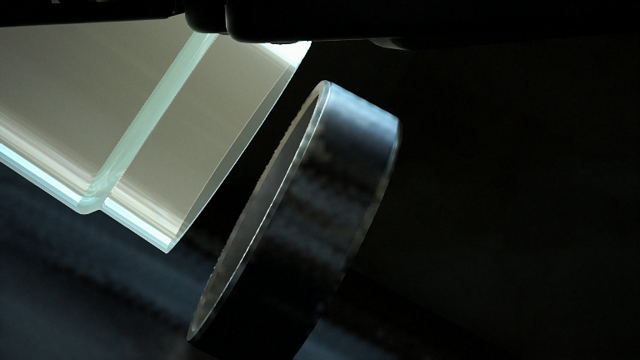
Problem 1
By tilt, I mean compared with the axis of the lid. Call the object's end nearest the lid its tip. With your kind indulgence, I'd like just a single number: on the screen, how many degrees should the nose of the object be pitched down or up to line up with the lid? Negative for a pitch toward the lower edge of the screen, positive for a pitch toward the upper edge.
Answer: +6°
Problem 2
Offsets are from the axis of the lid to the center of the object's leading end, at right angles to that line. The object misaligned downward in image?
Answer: No
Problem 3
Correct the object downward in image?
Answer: Yes
